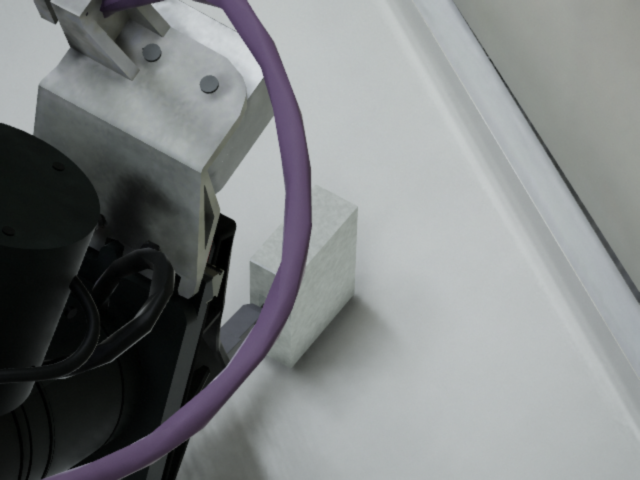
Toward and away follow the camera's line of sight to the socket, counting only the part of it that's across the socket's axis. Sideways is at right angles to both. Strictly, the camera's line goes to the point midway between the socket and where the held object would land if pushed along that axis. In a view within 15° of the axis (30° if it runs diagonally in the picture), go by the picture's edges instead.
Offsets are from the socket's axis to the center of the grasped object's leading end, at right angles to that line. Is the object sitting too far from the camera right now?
Yes

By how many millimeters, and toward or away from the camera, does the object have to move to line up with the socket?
4 mm toward the camera.

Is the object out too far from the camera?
Yes

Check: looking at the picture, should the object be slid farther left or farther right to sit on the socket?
Farther right

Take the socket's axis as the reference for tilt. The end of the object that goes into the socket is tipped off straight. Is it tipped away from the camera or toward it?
away
